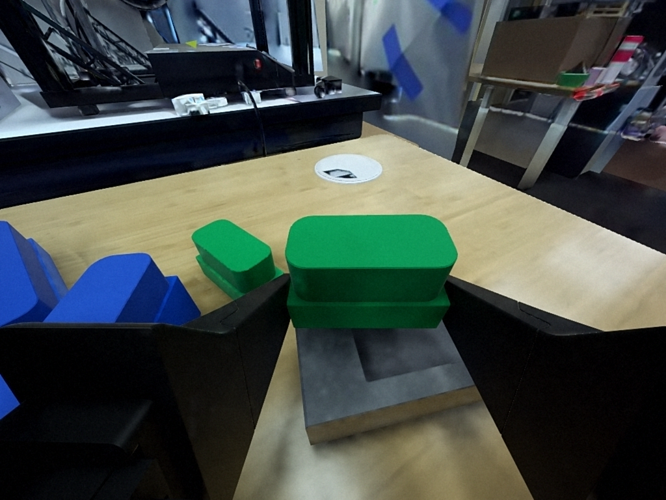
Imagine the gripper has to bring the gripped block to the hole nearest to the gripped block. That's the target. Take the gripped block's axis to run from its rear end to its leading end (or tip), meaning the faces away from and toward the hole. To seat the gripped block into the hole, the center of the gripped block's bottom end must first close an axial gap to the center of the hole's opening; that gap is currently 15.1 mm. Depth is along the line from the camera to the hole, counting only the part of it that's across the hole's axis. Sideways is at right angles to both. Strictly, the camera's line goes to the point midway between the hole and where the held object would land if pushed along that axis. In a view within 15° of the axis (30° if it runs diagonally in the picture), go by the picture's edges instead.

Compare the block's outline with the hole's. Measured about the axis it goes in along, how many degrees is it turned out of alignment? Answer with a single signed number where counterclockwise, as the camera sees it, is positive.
-13 degrees
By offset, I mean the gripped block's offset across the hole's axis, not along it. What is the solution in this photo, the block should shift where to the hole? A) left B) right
B
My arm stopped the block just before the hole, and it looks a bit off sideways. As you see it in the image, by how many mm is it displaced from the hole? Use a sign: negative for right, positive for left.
+30 mm
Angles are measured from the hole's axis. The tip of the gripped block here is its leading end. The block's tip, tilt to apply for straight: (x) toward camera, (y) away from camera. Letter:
x
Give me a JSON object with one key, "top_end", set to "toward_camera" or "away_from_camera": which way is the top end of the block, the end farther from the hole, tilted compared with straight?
{"top_end": "toward_camera"}
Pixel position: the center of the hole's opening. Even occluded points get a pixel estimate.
[418, 333]
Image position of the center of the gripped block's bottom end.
[362, 297]
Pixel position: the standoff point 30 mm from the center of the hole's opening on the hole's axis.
[435, 296]
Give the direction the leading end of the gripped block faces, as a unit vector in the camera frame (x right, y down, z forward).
[0.03, 0.69, 0.72]
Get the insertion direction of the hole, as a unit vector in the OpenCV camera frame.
[0.00, 0.74, 0.67]
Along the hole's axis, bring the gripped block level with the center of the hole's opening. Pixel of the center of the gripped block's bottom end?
[359, 315]
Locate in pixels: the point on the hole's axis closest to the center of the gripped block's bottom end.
[426, 316]
